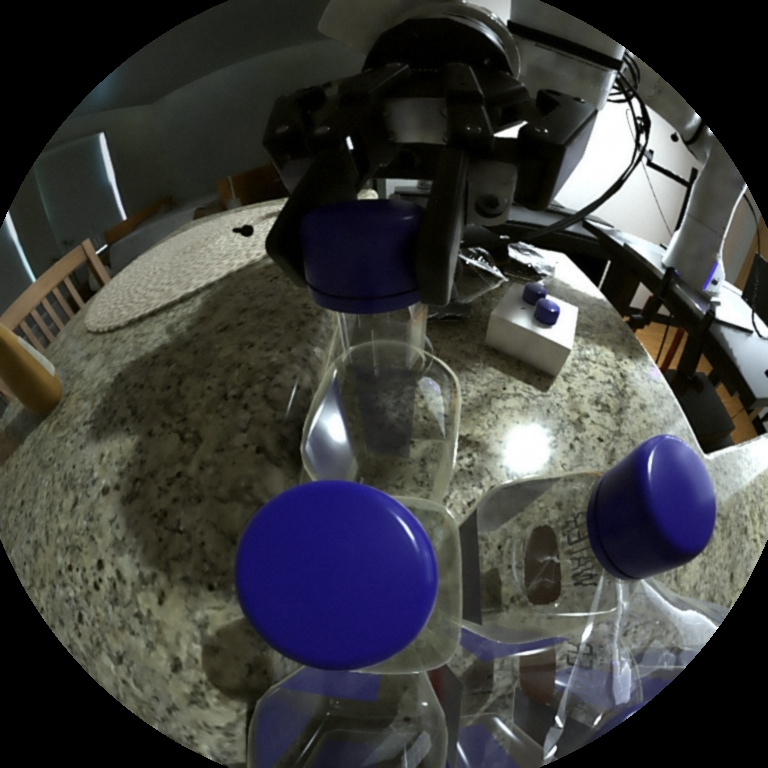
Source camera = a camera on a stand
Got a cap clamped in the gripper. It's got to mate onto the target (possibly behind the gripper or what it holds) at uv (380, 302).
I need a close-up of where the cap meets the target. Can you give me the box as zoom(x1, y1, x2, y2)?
zoom(270, 150, 520, 400)
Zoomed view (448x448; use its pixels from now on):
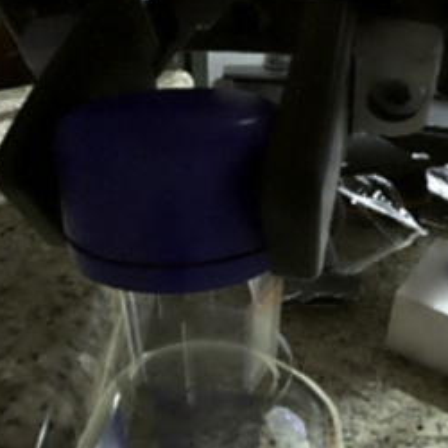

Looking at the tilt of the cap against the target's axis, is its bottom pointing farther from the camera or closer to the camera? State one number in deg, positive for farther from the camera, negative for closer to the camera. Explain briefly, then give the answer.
If it were straight, the cap would be seen about 62° from end-on
It's seen about 65° from end-on
Its tail end leans 65 - 62 = 3° farther from the camera, so its bottom points closer to the camera
Final answer: -3

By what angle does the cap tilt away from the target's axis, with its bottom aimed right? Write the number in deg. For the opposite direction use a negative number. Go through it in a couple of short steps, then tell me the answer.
Bottom at [178, 238]
20 mm back along its center line: [171, 100]
If it were straight, that would be at [169, 102]
The difference has a component of 2.5 px right
At about 8.12 px/mm, that's 2.5 / 8.12 = 0.3 mm
Its tail end leans asin(0.3 / 20) = 1° that way, so its bottom points left
Final answer: -1

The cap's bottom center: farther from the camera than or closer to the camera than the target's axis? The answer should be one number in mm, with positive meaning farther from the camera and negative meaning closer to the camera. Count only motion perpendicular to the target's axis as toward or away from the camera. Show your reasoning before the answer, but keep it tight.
Bottom at [178, 238], target at [198, 272]
Gap along the axis ≈ 7.1 mm
Pushed straight on, it lands at [181, 280]
Its miss has a component of 6.5 px closer to the camera
Scale that way ≈ 3.52 px/mm
Offset = 6.5 / 3.52 = 1.8 mm
Final answer: -1.8

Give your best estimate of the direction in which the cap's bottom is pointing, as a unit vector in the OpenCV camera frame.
[0.02, 0.70, 0.71]
